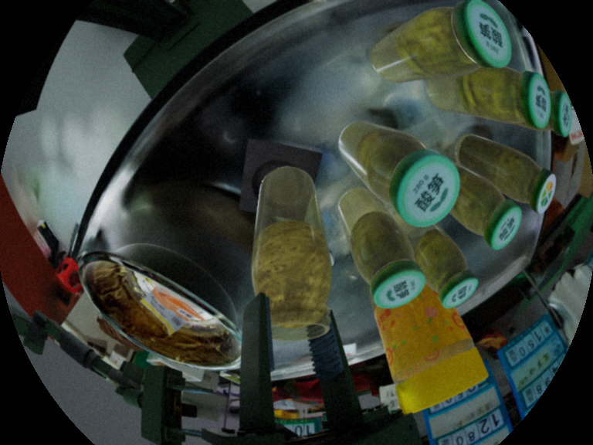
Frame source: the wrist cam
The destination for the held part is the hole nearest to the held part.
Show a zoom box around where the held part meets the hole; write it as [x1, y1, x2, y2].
[180, 140, 430, 390]
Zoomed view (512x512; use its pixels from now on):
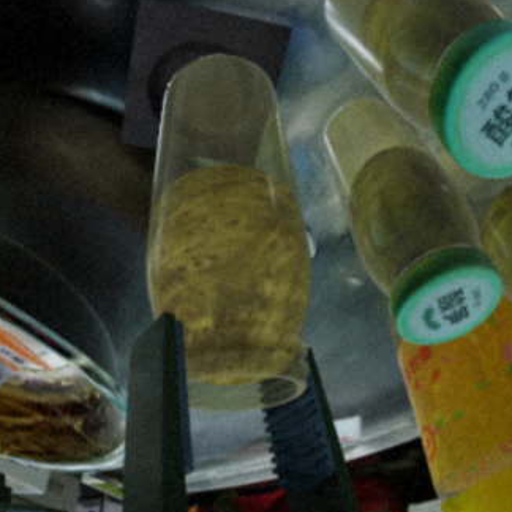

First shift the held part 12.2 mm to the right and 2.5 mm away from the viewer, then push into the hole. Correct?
No. That move goes the wrong way. Tilt the held part's tail end 5 deg to the left and 12 deg toward the viewer, pivoting on its leading end. Move the held part 12.2 mm to the left and 2.5 mm away from the viewer. Then slide it straight in.
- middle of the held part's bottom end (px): [220, 98]
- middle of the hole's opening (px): [199, 92]
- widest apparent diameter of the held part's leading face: 103 px
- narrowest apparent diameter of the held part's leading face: 85 px
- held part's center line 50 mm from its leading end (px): [223, 158]
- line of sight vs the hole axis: 21 deg
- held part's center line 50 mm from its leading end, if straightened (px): [217, 139]
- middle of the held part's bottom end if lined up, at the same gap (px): [198, 99]
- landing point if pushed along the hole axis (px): [220, 90]
